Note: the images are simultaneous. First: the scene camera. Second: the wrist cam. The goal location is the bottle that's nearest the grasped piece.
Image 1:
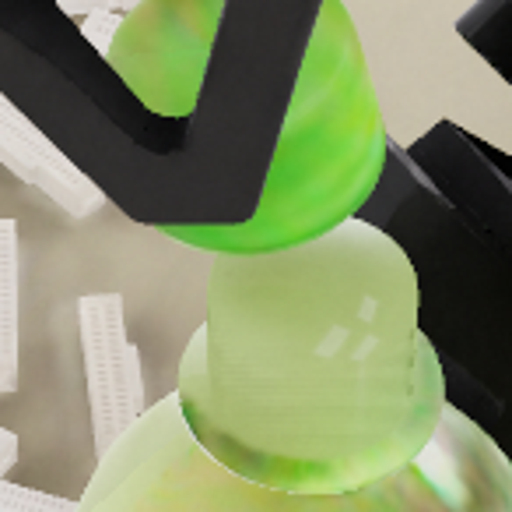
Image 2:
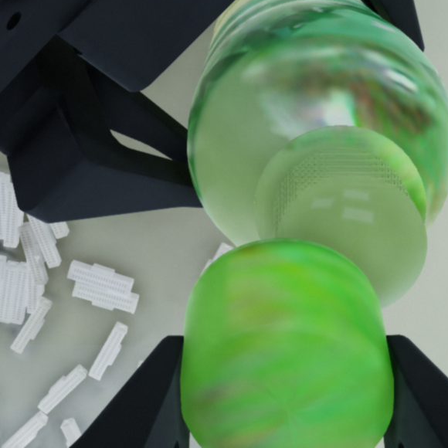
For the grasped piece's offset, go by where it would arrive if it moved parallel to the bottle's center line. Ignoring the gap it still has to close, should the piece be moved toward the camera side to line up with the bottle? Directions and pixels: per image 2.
Yes
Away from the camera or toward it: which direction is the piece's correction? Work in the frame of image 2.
Toward the camera.
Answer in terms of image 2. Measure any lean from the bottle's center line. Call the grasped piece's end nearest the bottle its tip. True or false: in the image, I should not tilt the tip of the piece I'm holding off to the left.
False
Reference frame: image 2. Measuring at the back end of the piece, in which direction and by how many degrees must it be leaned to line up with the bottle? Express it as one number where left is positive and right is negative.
-2°
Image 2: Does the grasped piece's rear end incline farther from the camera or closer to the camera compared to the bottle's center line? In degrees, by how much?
Farther, 11°
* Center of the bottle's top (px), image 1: (312, 288)
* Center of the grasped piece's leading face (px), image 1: (259, 163)
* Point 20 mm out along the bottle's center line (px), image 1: (318, 168)
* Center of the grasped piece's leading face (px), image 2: (282, 316)
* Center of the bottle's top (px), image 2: (351, 247)
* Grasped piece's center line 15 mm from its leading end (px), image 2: (285, 387)
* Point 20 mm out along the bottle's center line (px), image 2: (367, 306)
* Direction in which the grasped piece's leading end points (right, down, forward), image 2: [0.05, -0.46, 0.88]
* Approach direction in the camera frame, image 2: [0.06, -0.28, 0.96]
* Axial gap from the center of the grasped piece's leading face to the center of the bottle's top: 7.2 mm
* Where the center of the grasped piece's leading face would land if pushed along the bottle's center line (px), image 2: (280, 295)
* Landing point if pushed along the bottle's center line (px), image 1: (257, 206)
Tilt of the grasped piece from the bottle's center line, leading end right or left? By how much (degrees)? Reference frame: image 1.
Right, 11°
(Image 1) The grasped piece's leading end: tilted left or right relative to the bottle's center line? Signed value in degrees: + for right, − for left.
11
